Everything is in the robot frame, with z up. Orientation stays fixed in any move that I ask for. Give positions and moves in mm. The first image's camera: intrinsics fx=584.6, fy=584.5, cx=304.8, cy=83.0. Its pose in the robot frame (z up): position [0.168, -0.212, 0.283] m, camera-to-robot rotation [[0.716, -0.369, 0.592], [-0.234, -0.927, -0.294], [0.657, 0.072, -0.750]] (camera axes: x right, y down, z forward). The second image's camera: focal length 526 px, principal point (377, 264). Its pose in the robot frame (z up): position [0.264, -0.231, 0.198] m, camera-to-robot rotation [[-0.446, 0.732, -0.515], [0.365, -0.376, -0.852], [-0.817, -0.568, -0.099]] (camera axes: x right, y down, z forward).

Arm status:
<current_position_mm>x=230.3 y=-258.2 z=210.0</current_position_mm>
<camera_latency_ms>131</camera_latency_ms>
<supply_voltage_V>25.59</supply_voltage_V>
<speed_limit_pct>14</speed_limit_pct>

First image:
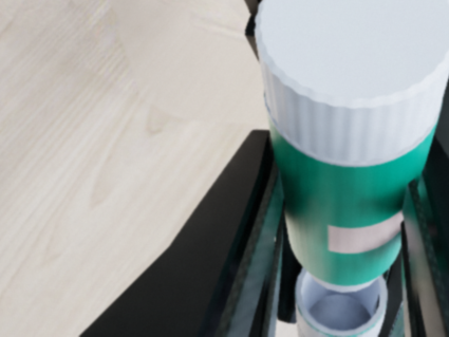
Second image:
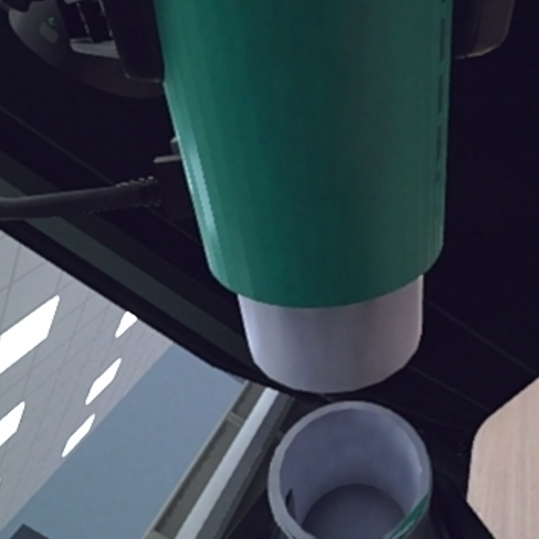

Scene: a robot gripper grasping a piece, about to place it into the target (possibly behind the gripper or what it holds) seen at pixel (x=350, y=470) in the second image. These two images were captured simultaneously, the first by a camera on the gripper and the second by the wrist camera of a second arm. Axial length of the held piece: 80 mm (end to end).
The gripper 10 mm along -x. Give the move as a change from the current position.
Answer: x=-10.0 y=0.0 z=0.0
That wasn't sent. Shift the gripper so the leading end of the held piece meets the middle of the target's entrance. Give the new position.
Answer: x=238.0 y=-282.0 z=194.2
